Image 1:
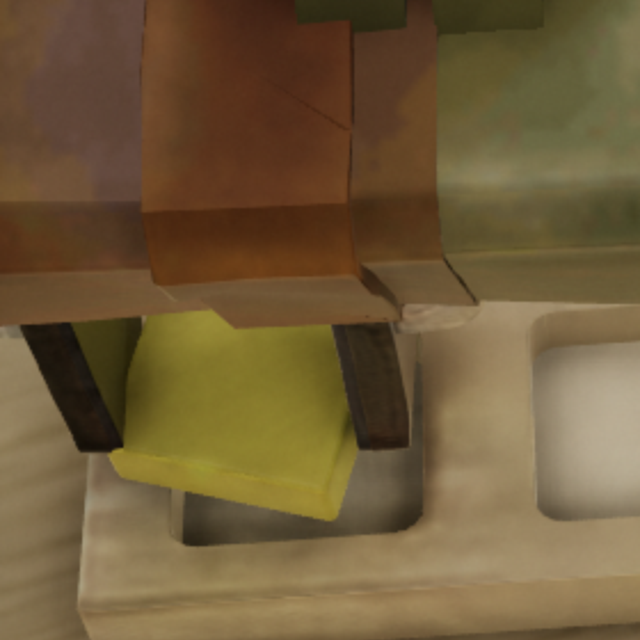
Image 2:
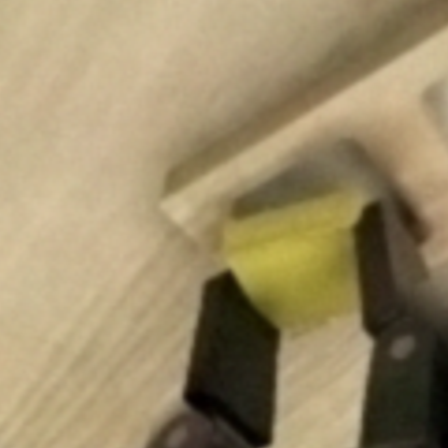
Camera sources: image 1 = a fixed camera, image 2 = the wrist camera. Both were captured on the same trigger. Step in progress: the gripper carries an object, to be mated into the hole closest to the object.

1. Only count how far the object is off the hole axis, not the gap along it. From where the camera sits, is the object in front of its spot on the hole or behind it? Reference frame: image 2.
behind

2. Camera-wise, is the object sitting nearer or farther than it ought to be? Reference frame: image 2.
farther

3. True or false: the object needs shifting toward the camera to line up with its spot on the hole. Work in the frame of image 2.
True

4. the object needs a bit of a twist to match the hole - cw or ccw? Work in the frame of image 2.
ccw

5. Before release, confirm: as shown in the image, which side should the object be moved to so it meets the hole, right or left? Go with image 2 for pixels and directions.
Right

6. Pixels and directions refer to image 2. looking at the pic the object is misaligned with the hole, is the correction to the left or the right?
to the right

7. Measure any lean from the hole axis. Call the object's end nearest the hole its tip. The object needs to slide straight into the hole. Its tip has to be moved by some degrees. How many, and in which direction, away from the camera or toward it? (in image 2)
8 degrees, away from the camera.

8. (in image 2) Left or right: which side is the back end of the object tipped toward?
Right

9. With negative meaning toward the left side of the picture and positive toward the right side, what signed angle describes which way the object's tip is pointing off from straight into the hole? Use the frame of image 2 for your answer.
-4°

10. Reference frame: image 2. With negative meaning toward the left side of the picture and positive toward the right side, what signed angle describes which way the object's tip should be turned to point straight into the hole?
+4°

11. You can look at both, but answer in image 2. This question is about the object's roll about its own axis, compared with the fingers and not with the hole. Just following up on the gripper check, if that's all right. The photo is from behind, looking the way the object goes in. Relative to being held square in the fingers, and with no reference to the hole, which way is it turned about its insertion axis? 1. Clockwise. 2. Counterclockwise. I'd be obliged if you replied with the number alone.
1
